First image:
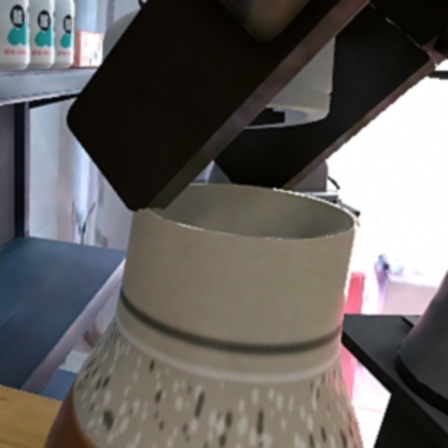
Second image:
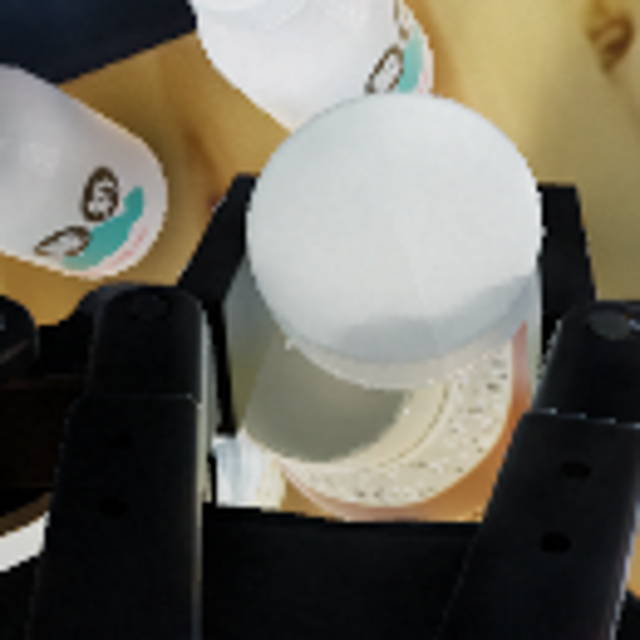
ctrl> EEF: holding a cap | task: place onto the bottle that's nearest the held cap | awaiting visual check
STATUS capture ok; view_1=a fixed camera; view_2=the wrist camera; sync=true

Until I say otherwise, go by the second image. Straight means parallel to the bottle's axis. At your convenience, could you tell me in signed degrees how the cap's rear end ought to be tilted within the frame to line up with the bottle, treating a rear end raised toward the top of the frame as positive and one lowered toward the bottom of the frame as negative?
-12°

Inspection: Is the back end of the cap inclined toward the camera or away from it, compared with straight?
The back end is inclined 5° toward the camera.

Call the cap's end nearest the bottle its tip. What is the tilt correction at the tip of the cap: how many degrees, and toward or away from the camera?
5° toward the camera

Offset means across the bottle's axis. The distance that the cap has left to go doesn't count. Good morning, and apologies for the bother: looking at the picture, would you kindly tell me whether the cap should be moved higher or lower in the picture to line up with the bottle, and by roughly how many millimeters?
Lower, by 19.1 mm

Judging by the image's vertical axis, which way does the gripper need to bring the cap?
Down

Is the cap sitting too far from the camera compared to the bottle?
No

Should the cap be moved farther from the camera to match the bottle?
Yes
